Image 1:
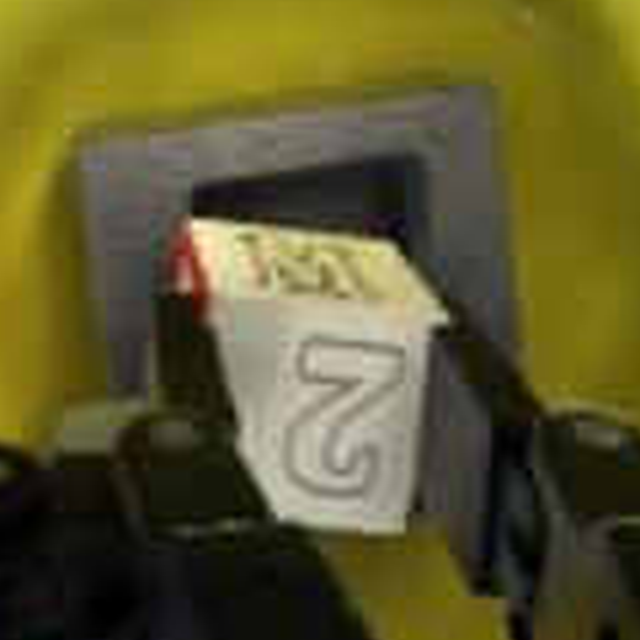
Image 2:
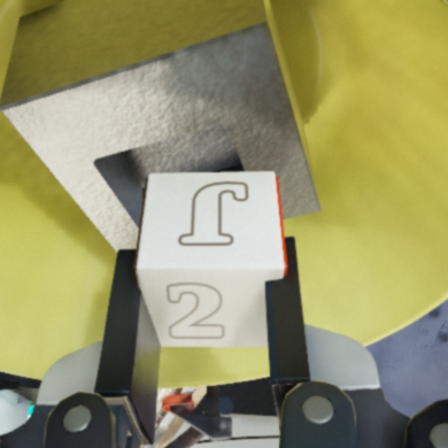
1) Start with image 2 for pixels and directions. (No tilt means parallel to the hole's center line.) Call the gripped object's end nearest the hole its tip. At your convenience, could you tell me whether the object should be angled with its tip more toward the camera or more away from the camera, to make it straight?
Toward
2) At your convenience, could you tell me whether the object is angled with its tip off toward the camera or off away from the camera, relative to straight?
Away
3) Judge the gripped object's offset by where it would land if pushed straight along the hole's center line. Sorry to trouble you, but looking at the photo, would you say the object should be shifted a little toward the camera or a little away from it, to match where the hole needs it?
away
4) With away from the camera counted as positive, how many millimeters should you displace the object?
5.2 mm
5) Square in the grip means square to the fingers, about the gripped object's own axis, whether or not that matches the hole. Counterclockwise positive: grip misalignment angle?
-7°
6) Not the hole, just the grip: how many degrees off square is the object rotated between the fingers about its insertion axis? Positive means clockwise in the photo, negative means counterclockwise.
7°
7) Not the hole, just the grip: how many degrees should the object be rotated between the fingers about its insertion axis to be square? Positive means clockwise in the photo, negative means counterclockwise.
-7°
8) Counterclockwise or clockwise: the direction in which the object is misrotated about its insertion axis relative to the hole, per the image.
clockwise
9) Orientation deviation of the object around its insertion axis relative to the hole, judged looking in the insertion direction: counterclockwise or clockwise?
clockwise
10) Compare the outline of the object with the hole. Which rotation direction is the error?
Clockwise
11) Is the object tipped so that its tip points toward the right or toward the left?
Its tip points toward the right.
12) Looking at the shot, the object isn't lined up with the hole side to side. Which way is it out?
Right
